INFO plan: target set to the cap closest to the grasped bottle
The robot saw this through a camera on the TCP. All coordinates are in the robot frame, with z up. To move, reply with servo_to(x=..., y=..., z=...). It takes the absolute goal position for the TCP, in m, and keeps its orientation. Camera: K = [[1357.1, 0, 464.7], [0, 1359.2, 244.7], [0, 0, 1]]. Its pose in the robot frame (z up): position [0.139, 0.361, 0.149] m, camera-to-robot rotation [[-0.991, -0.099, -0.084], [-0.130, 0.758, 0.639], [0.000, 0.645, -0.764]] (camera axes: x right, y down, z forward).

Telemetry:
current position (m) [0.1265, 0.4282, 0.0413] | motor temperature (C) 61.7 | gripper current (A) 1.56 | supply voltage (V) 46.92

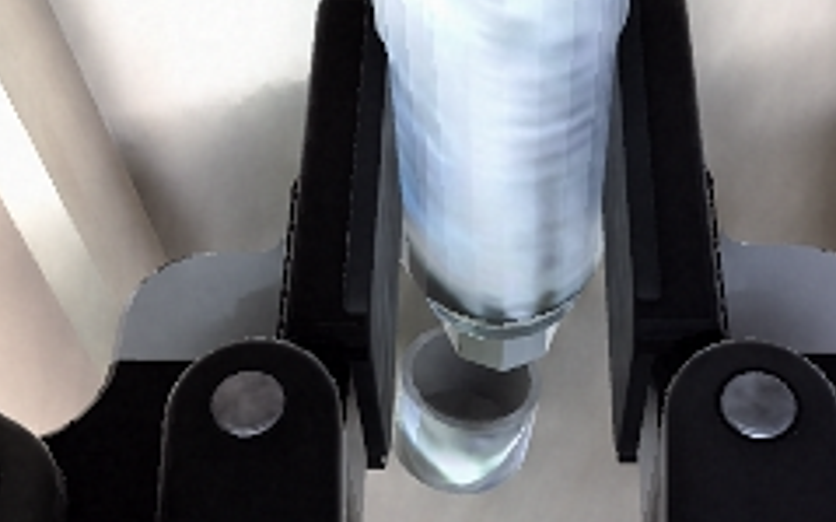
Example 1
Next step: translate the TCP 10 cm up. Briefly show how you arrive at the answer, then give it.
Now at [0.1265, 0.4282, 0.0413]
Move by [0.0000, 0.0000, 0.1000]
x: 0.1265 + 0.0000 = 0.1265
y: 0.4282 + 0.0000 = 0.4282
z: 0.0413 + 0.1000 = 0.1413
Final answer: servo_to(x=0.1265, y=0.4282, z=0.1413)
